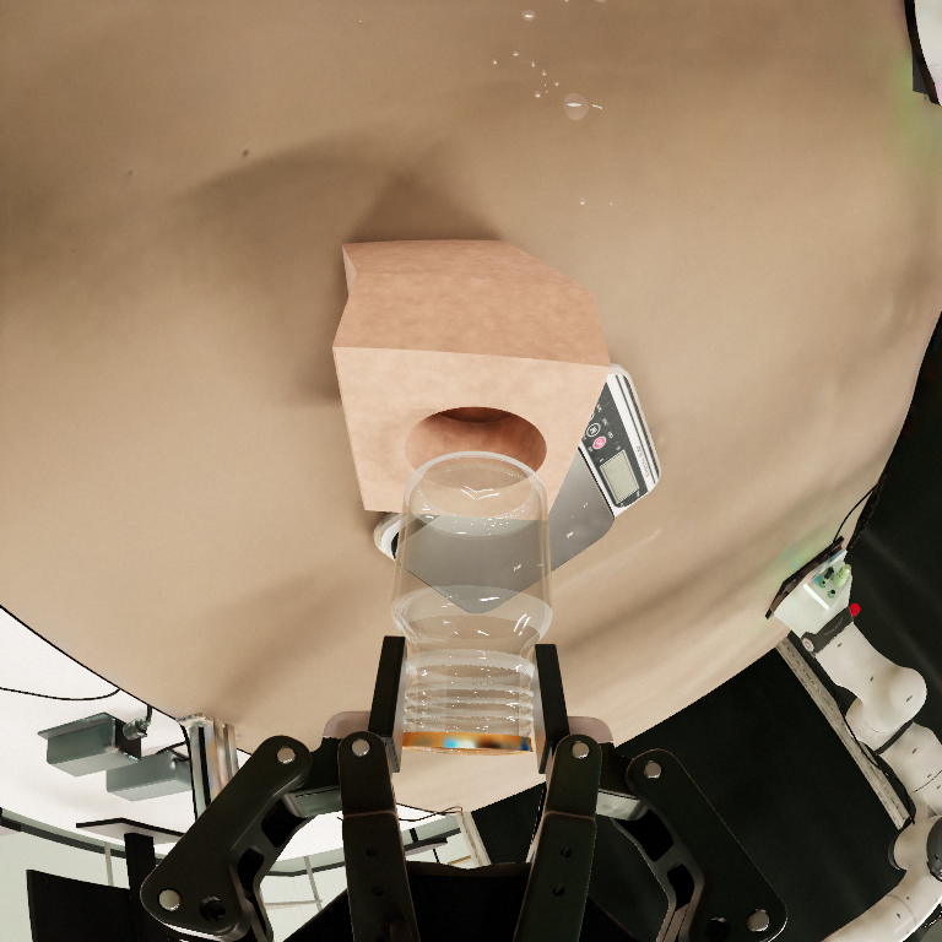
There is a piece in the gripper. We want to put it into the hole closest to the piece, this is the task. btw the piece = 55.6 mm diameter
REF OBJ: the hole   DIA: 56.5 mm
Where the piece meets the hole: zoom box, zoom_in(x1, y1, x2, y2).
zoom_in(220, 250, 780, 810)
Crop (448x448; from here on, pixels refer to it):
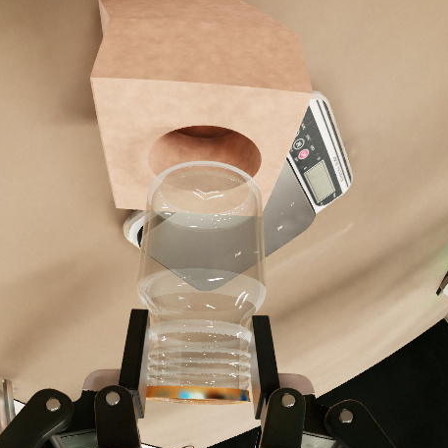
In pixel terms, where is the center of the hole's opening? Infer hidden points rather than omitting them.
[204, 162]
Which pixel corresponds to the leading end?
[205, 191]
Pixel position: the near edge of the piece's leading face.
[205, 158]
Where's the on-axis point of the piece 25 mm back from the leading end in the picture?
[203, 235]
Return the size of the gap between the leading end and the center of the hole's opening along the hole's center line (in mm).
12.0 mm
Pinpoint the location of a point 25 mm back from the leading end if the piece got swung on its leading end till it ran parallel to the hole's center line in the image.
[204, 237]
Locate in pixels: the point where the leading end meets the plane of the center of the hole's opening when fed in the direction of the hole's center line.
[205, 170]
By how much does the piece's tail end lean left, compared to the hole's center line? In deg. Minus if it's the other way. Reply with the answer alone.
1.0
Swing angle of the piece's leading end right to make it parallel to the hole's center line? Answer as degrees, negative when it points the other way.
-1.0
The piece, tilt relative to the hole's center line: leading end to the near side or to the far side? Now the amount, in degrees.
far side, 2.8 degrees
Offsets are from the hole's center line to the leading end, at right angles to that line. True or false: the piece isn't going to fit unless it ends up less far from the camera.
True
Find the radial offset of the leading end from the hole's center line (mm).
7.1 mm
